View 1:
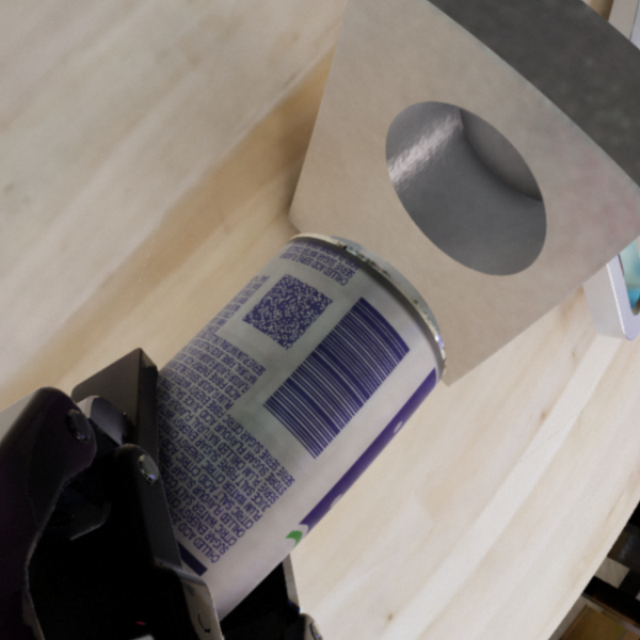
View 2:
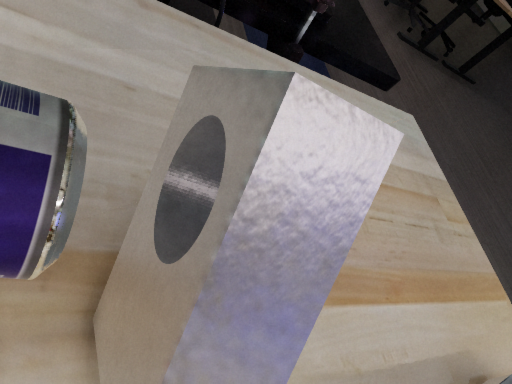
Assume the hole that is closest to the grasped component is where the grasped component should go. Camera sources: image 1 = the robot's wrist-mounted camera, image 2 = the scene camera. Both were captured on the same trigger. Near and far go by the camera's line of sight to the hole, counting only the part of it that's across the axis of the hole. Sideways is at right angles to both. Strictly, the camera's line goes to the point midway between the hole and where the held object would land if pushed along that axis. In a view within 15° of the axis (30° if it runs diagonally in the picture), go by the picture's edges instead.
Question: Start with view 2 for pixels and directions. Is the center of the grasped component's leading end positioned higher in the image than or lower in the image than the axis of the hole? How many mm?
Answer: 12 mm lower
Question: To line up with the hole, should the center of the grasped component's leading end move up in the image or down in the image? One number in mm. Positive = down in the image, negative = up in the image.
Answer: -12
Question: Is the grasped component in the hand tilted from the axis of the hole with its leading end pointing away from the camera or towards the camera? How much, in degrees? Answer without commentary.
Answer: 4.4° away
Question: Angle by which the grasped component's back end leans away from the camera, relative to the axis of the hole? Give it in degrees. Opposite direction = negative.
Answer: -4.4
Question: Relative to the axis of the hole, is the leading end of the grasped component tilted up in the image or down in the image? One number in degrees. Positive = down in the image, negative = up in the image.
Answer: -5.6
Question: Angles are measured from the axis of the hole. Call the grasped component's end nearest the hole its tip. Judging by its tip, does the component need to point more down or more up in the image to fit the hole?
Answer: down
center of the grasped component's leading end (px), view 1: (374, 299)
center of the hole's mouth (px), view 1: (461, 192)
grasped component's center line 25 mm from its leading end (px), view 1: (312, 369)
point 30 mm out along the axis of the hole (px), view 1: (393, 255)
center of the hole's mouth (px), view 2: (185, 187)
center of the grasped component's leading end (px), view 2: (65, 191)
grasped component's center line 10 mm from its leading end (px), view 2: (28, 184)
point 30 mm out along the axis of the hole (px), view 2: (99, 159)
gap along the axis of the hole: 36 mm
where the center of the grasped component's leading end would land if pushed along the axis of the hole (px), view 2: (175, 222)
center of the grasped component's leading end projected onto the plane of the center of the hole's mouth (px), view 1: (455, 223)
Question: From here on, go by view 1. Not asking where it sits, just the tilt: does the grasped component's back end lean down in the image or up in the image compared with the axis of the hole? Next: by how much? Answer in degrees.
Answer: 6.1° down
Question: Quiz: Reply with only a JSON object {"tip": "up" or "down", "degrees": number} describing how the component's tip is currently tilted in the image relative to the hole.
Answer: {"tip": "up", "degrees": 6.1}
